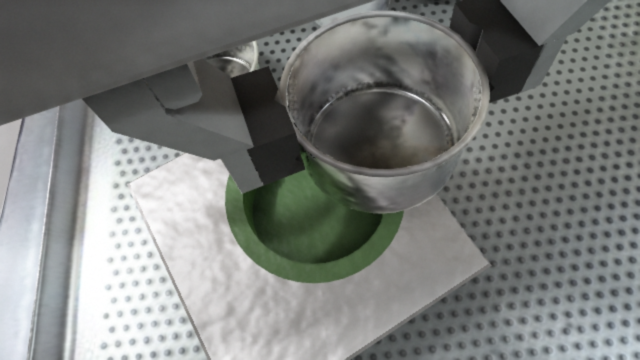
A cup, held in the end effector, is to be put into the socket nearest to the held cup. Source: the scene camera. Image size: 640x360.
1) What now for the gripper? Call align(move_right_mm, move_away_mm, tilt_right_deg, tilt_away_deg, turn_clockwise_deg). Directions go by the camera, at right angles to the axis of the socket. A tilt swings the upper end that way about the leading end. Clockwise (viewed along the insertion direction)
align(-16.9, -6.7, 3, -5, 0)
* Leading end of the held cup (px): (378, 145)
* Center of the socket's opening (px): (314, 191)
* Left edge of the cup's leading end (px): (302, 146)
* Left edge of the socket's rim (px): (243, 190)
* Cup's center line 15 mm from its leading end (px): (380, 109)
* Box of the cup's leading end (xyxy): [302, 85, 456, 216]
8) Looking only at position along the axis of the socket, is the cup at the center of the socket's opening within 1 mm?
No
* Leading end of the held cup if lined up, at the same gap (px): (310, 168)
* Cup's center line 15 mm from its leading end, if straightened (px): (383, 115)
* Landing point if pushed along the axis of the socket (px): (373, 171)
